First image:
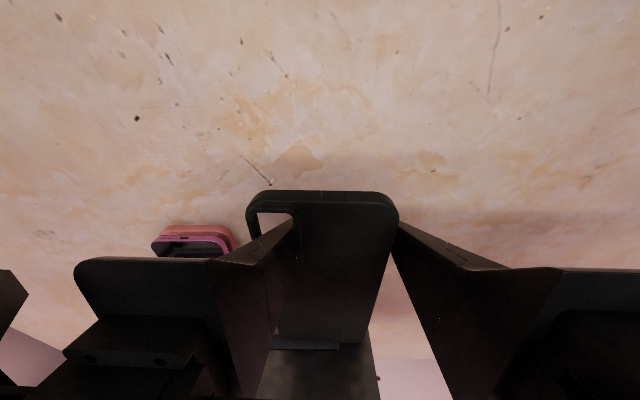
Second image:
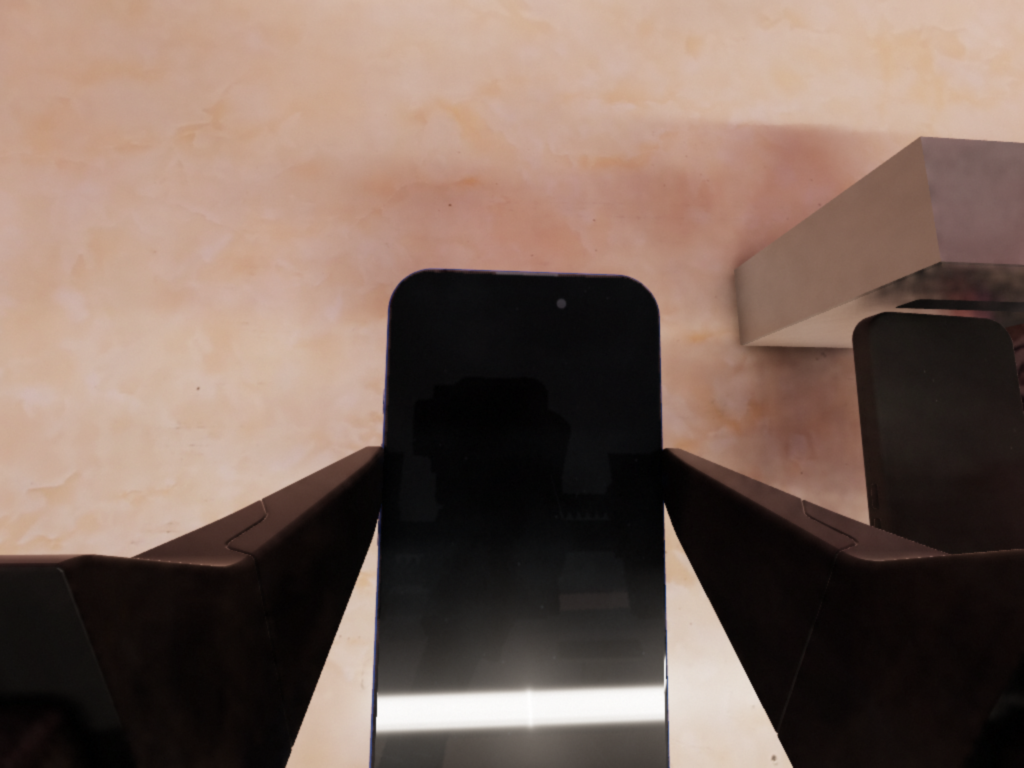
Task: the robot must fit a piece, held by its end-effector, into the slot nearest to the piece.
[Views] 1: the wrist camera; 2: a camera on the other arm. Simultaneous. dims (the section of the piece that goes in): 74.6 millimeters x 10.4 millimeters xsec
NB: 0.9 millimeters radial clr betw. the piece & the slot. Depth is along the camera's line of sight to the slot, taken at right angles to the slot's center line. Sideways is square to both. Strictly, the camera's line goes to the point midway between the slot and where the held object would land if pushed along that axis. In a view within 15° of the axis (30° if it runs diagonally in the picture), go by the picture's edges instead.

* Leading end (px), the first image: [321, 335]
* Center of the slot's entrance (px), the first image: [296, 342]
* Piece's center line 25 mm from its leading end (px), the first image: [321, 322]
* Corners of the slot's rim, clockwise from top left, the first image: [256, 334], [337, 334], [338, 350], [252, 349]
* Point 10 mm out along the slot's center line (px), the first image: [295, 337]
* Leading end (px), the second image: [929, 317]
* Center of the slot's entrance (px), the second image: [980, 305]
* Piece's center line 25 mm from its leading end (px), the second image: [935, 369]
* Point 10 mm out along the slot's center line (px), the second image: [984, 326]
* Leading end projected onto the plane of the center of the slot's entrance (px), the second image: [927, 307]
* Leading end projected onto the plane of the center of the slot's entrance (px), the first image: [321, 337]
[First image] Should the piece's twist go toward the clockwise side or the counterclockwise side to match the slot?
counterclockwise
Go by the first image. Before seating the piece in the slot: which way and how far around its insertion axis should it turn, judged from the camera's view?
counterclockwise 2°
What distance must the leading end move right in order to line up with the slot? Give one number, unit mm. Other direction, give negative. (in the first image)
-23
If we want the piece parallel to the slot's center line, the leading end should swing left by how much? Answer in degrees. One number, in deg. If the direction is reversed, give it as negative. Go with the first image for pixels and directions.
-1
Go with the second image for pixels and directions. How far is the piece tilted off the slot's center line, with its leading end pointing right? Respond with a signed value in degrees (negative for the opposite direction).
1
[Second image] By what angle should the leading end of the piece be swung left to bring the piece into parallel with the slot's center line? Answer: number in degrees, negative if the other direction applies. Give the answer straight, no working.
1
